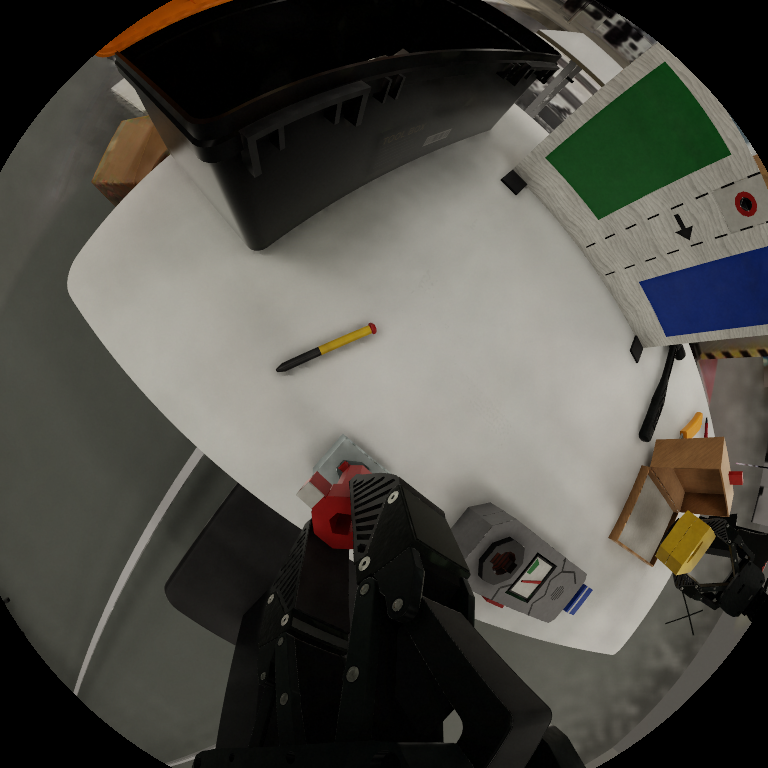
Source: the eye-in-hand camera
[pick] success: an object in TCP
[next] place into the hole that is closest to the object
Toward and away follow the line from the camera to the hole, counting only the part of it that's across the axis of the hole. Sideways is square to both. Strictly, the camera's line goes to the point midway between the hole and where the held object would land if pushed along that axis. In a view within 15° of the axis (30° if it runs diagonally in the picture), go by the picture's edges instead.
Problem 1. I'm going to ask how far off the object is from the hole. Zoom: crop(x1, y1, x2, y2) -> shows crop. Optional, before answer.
crop(320, 440, 440, 560)
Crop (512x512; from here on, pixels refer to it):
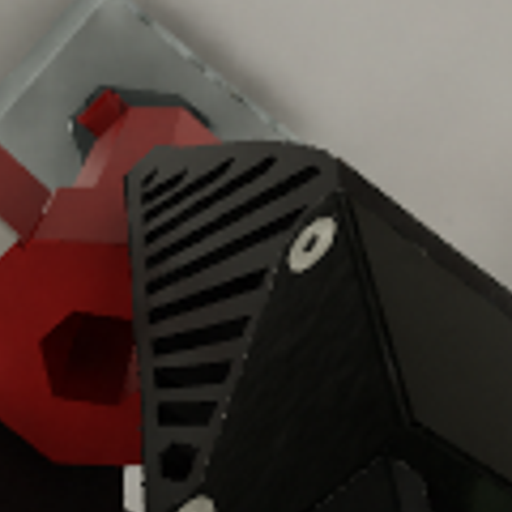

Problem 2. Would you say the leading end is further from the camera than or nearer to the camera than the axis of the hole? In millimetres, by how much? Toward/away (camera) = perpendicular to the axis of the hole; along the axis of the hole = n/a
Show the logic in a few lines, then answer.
Leading end at (161, 159), hole at (155, 160)
Gap along the axis ≈ 10.9 mm
Pushed straight in, it lands at (152, 141)
Its miss has a component of 18.5 px nearer to the camera
Scale that way ≈ 5.55 px/mm
Offset = 18.5 / 5.55 = 3.3 mm
Answer: nearer, 3.3 mm

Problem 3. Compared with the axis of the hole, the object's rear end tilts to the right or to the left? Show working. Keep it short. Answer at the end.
Leading end at (161, 159)
50 mm back along its center line: (116, 295)
If it were straight, that would be at (217, 273)
The difference has a component of 100.8 px to the left
At about 7.95 px/mm, that's 100.8 / 7.95 = 12.7 mm
Its rear end leans asin(12.7 / 50) = 15° that way, so its leading end points to the right
Answer: left
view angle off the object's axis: 22 degrees
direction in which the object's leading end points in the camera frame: [0.03, -0.05, 1.00]
